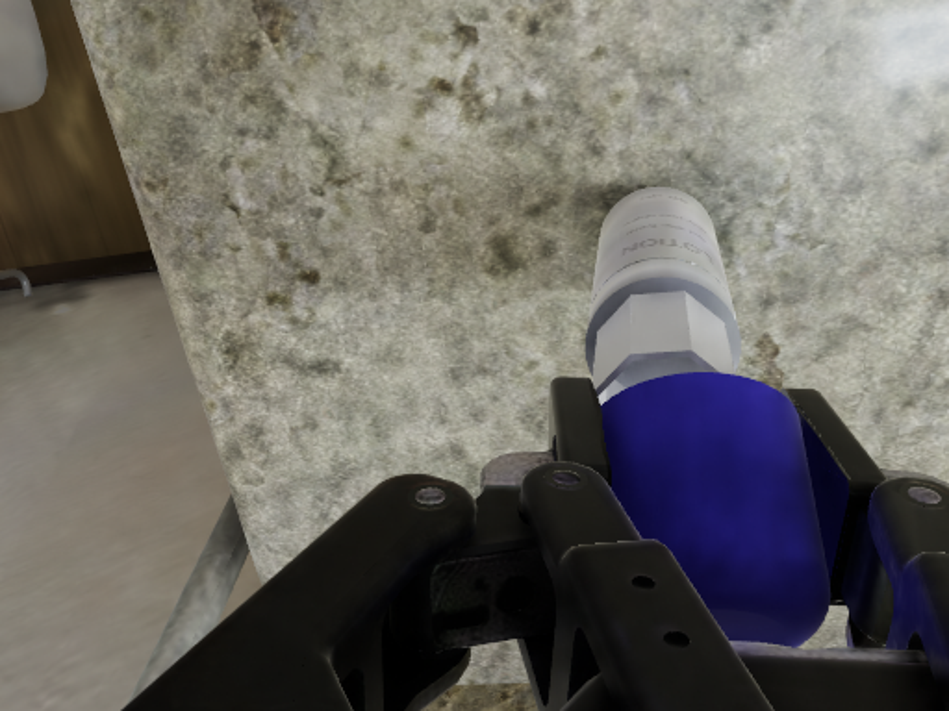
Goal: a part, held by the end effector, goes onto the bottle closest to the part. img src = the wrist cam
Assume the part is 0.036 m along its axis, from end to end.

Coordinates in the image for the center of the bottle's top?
(664, 417)
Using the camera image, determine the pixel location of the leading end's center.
(690, 435)
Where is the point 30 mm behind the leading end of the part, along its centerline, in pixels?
(708, 599)
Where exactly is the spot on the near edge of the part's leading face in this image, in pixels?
(687, 372)
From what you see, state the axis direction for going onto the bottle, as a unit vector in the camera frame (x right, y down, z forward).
[0.16, -0.41, 0.90]
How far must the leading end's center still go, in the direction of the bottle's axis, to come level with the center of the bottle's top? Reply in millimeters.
21.3 mm
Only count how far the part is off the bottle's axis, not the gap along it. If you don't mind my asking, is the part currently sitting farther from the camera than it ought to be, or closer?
closer
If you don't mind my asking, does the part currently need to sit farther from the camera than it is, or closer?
farther
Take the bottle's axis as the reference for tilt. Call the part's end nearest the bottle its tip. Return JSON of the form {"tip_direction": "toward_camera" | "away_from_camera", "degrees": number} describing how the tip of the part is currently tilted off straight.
{"tip_direction": "toward_camera", "degrees": 27}
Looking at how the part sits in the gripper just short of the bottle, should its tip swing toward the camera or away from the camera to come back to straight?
Its tip should swing 27° away from the camera.
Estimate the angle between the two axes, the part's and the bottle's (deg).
27°
